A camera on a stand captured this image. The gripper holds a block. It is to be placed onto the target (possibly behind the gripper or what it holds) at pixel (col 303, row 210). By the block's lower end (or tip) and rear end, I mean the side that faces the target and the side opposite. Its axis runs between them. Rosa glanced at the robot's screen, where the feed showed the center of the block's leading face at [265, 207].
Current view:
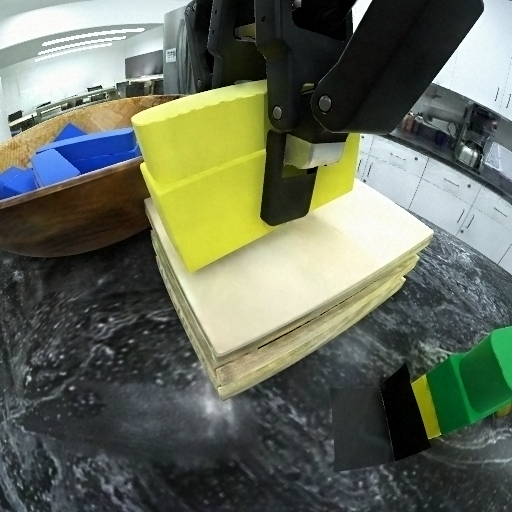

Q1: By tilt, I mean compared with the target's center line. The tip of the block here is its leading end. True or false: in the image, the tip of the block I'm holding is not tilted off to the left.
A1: True
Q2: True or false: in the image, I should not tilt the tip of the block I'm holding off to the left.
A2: False
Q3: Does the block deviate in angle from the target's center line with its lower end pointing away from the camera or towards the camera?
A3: away
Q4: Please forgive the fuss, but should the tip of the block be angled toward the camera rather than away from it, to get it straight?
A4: Yes
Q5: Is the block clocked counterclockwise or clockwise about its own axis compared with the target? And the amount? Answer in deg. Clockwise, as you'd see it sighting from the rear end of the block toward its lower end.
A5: counterclockwise, 2°
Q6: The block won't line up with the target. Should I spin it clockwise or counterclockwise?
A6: Spin it 2° clockwise.
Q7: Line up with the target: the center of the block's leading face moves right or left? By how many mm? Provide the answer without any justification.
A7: right, 19.7 mm
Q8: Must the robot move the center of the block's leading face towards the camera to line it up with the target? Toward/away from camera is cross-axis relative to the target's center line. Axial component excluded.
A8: no
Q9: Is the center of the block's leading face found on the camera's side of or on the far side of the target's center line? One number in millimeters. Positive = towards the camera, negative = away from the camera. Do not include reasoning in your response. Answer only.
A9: +21.7
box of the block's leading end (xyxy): [165, 167, 353, 274]
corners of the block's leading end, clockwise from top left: [165, 232], [314, 167], [353, 190], [189, 274]
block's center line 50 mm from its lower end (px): [257, 107]
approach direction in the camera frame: [-0.08, 0.74, 0.67]
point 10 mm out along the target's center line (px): [306, 195]
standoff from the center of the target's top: 10.4 mm
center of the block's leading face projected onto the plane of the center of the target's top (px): [263, 225]
